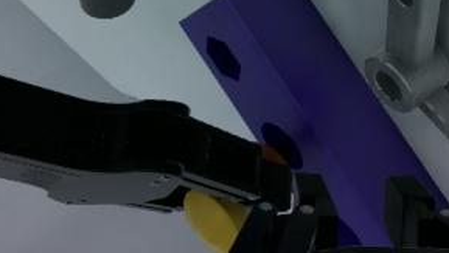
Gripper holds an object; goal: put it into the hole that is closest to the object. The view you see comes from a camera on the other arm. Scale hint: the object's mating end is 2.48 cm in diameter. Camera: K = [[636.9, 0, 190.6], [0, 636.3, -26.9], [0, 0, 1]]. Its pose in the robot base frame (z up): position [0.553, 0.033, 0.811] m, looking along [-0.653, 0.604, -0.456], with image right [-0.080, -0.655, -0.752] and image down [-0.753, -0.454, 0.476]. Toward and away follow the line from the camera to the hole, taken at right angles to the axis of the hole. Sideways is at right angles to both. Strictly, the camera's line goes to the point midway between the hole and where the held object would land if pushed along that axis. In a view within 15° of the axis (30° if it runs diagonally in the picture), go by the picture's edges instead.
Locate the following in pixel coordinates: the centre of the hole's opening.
[281, 146]
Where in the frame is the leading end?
[285, 150]
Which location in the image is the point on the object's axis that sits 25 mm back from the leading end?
[251, 183]
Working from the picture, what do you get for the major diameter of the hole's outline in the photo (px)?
59 px
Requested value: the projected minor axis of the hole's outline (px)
23 px
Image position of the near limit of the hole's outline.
[290, 137]
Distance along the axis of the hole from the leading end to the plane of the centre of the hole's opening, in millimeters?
3.8 mm
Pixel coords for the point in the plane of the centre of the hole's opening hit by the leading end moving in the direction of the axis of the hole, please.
[291, 145]
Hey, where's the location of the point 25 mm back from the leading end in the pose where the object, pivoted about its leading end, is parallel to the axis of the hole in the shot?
[245, 185]
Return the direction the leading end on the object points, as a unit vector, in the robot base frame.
[-0.19, 0.12, -0.97]
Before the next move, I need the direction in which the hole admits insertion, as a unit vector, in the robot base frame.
[0.00, 0.00, -1.00]
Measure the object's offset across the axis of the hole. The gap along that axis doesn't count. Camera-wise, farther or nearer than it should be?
Nearer
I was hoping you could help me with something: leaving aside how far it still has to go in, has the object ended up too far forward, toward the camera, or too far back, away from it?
forward
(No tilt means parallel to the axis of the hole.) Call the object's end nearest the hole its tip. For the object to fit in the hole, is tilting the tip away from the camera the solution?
No
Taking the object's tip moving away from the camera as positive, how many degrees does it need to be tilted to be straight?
-13°
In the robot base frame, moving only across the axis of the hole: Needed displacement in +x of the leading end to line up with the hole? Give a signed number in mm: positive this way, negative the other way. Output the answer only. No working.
-7.0
